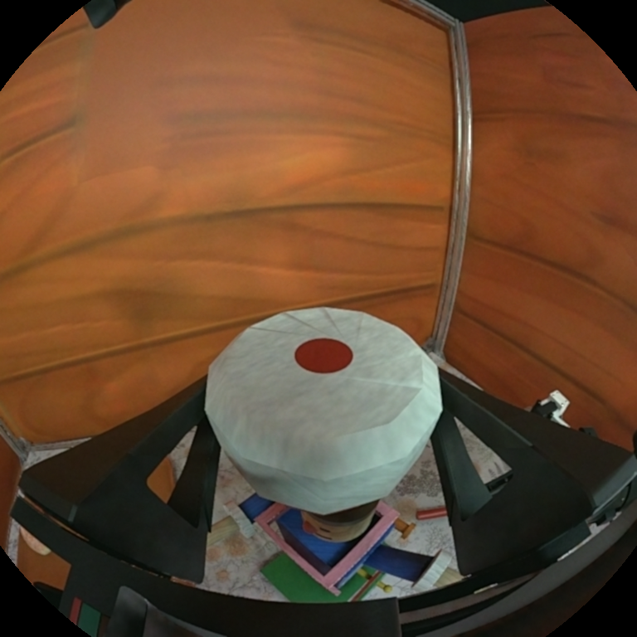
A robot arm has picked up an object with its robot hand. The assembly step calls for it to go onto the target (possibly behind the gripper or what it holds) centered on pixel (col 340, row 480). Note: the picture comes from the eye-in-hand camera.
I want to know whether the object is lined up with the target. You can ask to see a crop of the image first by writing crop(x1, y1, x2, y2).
crop(190, 270, 470, 550)
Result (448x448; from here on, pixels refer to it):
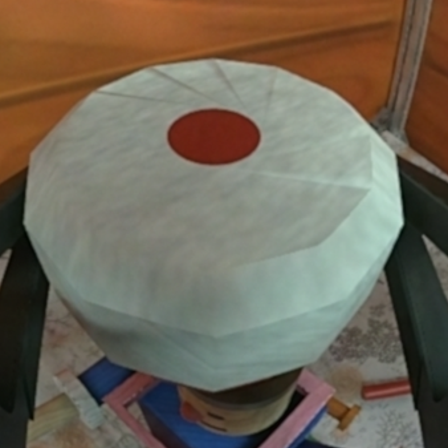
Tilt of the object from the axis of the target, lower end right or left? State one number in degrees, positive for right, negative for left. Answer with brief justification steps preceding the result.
Lower end at [211, 300]
50 mm back along its center line: [213, 173]
If it were straight, that would be at [212, 168]
The difference has a component of 1.8 px right
At about 4.87 px/mm, that's 1.8 / 4.87 = 0.4 mm
Its back end leans asin(0.4 / 50) = 0° that way
Final answer: 0
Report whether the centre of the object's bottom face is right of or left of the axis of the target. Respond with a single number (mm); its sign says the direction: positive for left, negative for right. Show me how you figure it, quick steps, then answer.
Lower end at [211, 300], target at [241, 336]
Gap along the axis ≈ 24.4 mm
Pushed straight on, it lands at [211, 338]
Its miss has a component of 29.4 px left
Scale that way ≈ 3.07 px/mm
Offset = 29.4 / 3.07 = 9.6 mm
Final answer: 9.6
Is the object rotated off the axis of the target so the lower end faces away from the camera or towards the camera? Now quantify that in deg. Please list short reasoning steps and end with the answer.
If it were straight, the object would be seen about 32° from end-on
It's seen about 31° from end-on
Its back end leans 32 - 31 = 1° towards the camera, so its lower end points away from the camera
Final answer: Away, 1°
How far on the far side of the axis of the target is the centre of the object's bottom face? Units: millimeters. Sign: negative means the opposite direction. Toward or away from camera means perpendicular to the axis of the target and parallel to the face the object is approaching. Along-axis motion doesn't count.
-1.1
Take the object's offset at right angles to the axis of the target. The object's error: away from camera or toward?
Toward the camera.
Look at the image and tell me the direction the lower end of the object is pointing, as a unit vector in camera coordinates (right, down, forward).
[0.00, 0.87, 0.49]
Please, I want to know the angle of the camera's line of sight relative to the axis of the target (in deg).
28°
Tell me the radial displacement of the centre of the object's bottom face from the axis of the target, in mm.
9.6 mm
